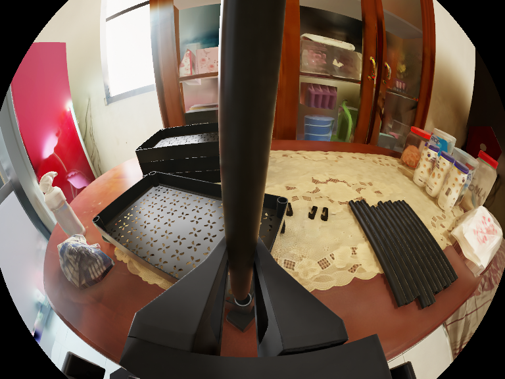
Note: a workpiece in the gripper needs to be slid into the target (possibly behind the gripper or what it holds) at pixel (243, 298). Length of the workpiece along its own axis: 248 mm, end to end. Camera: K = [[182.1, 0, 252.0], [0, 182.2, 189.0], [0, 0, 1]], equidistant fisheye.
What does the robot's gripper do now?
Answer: Swing the workpiece's top 3° left and 6° to the far side, pivoting on its lower end. Shift the workpiece 1.7 mm right and 1.9 mm to the near side. Then guide it straight in.
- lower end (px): (240, 294)
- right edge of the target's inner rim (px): (249, 297)
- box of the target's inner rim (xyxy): [236, 292, 250, 304]
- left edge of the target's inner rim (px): (236, 299)
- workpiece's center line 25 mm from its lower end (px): (240, 285)
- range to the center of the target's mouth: 19.3 cm
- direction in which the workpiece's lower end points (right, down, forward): [-0.06, 0.76, 0.64]
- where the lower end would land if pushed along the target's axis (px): (240, 297)
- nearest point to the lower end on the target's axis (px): (242, 295)
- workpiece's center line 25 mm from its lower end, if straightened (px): (238, 283)
